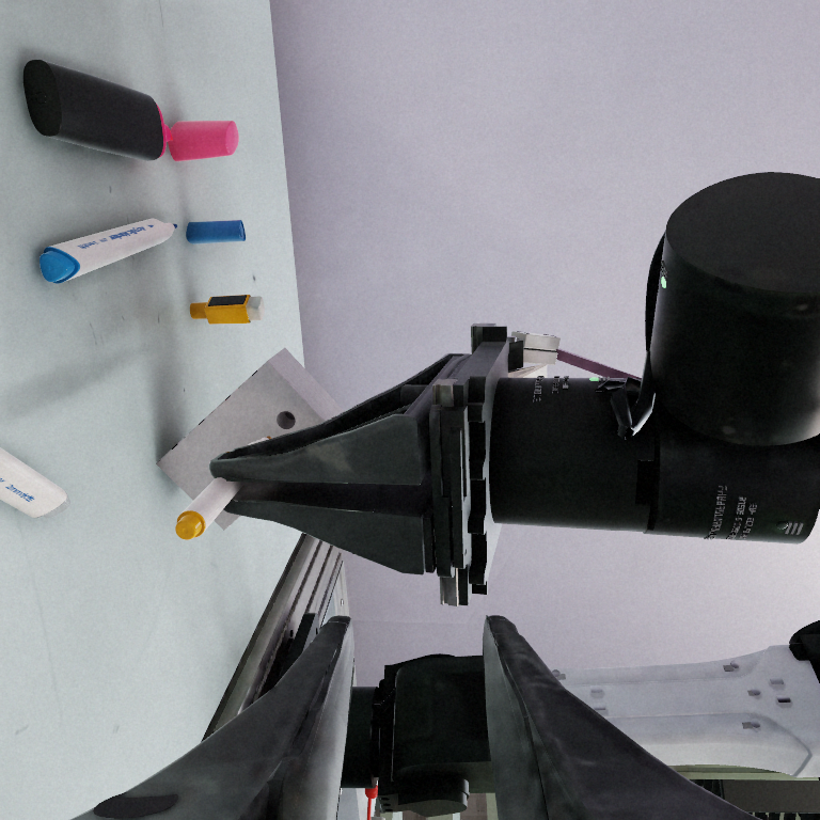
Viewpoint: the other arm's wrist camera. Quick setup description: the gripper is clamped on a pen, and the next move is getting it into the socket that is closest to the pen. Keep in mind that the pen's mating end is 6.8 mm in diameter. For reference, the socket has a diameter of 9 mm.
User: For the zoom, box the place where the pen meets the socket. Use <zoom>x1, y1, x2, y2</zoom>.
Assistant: <zoom>210, 360, 320, 470</zoom>
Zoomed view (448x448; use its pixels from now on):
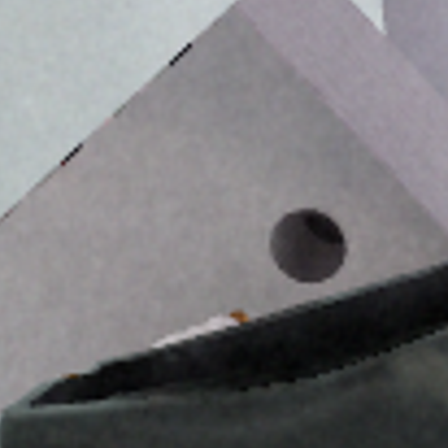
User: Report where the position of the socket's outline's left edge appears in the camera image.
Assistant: [269, 245]
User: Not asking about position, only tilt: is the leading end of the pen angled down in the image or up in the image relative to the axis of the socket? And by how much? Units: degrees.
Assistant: Hard to tell from this view: probably between 16 deg up and 29 deg down. A closer look or another angle would help.
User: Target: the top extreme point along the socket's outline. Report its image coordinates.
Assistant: [305, 209]
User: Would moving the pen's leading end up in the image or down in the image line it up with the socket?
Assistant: Up
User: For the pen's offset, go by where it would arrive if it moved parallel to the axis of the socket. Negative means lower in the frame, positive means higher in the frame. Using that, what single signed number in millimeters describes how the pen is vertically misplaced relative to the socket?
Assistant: -2.1 mm
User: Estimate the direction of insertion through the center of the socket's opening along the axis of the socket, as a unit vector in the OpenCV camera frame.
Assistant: [0.06, -0.28, 0.96]
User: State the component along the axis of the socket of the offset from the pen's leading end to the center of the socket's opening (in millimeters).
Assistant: 19.8 mm
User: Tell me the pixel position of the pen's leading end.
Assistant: [239, 318]
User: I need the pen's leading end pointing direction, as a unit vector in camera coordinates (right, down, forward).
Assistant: [0.08, -0.28, 0.96]
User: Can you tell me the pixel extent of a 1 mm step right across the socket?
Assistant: 8.5
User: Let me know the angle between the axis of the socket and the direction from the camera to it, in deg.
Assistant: 23 deg
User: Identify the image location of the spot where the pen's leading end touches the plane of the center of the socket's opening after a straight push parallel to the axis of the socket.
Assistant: [286, 262]
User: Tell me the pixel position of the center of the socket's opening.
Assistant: [308, 246]
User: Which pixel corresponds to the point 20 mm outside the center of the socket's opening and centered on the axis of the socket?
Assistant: [262, 301]
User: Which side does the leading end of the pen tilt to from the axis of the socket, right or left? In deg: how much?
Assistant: Can't tell exactly from this view: somewhere between 29 deg left and 15 deg right. A closer look or another angle would help.
